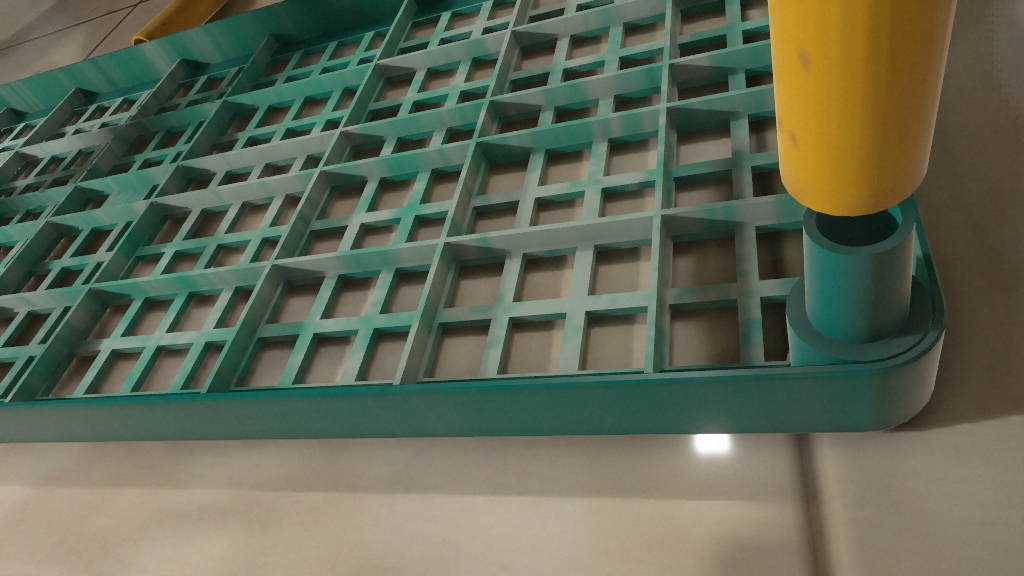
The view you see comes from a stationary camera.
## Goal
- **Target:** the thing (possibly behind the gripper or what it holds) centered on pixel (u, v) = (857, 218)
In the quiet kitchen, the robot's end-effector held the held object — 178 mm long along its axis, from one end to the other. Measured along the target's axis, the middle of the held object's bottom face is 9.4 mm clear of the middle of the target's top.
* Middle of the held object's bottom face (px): (850, 163)
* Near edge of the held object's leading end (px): (849, 216)
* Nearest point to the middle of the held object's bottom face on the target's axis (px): (858, 172)
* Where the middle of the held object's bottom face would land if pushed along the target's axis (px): (850, 208)

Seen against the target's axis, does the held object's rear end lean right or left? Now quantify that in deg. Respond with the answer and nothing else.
2° right

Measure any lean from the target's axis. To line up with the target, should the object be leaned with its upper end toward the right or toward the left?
Its upper end should be leaned toward the left.

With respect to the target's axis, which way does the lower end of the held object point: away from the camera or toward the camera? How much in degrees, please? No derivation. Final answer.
7° away

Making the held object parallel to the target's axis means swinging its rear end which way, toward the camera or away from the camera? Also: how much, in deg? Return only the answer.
7° away

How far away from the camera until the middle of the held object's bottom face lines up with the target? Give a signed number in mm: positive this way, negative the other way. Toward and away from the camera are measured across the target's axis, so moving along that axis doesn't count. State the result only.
-2

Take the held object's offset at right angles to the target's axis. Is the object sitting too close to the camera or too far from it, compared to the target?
Too far
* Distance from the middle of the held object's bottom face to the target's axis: 2 mm
